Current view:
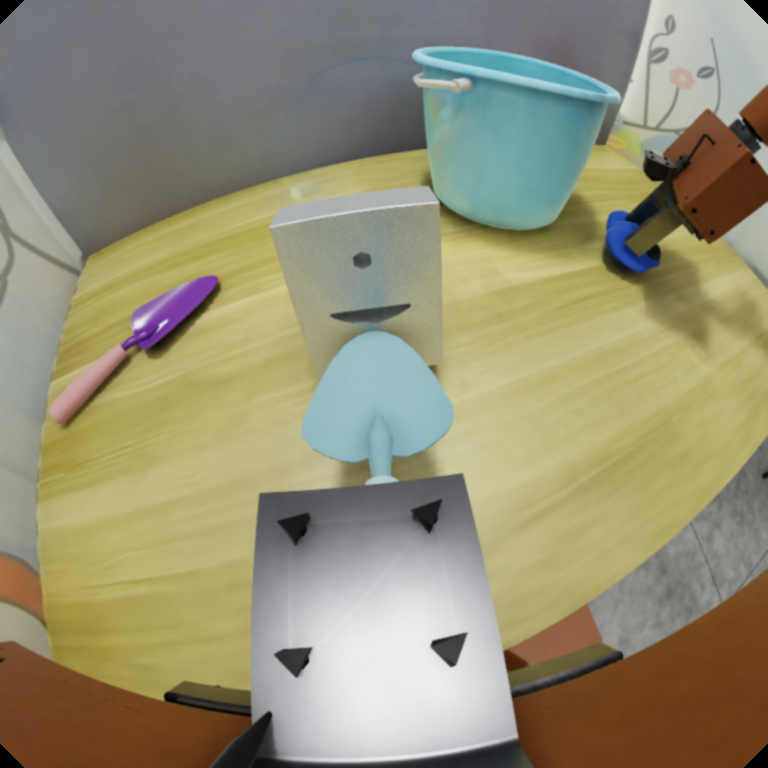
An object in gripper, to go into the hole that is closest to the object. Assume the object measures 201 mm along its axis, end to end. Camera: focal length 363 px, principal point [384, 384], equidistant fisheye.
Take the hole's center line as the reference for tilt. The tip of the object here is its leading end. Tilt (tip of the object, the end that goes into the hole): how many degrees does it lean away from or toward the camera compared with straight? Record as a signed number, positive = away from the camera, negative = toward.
-1.5°

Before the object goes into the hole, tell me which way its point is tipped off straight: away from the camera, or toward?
Toward

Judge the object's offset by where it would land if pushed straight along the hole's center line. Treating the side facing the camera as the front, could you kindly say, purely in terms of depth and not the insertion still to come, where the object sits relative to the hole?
Behind it
